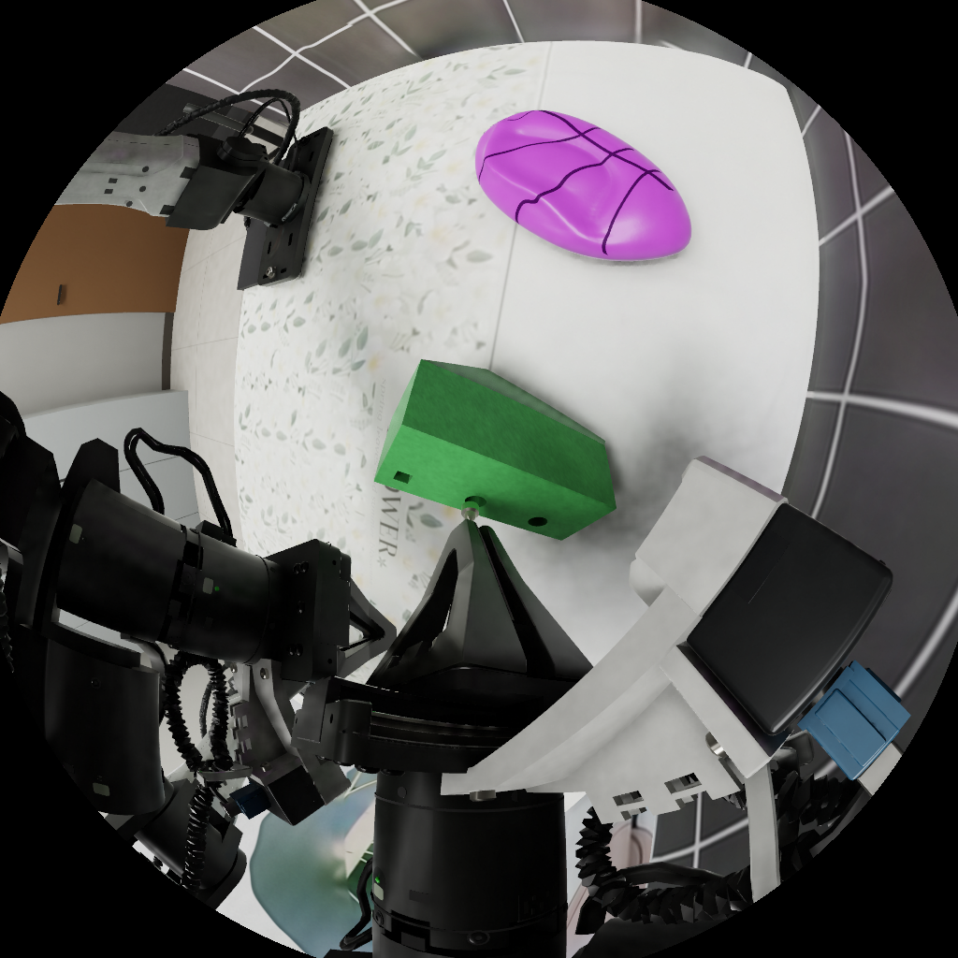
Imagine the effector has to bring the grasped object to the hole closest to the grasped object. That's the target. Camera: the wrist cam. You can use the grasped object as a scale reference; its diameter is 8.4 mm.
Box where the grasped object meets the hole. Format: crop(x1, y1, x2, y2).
crop(410, 450, 510, 550)
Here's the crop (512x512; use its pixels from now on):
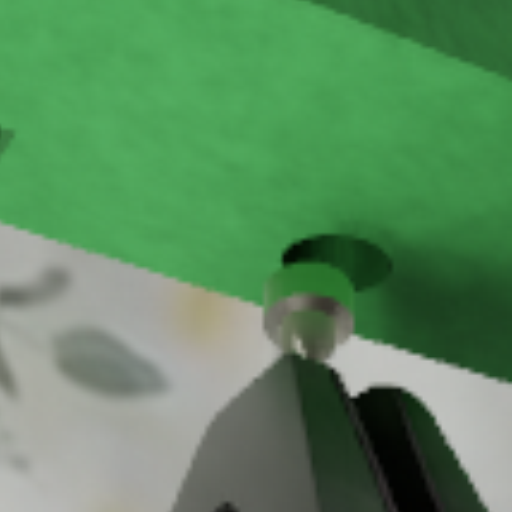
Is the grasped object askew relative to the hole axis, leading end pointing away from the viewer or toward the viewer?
Away
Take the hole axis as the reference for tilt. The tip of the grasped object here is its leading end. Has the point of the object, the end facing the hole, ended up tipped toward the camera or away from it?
Away from it
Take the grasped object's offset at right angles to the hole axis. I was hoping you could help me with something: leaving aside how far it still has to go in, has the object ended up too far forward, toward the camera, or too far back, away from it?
forward
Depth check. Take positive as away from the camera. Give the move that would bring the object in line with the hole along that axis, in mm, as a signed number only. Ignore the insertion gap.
+9.2
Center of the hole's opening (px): [336, 264]
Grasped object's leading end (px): [308, 292]
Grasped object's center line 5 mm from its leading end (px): [308, 333]
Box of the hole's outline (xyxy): [281, 234, 391, 292]
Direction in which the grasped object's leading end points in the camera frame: [-0.01, -0.67, 0.74]
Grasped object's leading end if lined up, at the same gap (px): [330, 342]
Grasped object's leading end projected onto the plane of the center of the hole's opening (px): [315, 212]
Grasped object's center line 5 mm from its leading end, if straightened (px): [304, 339]
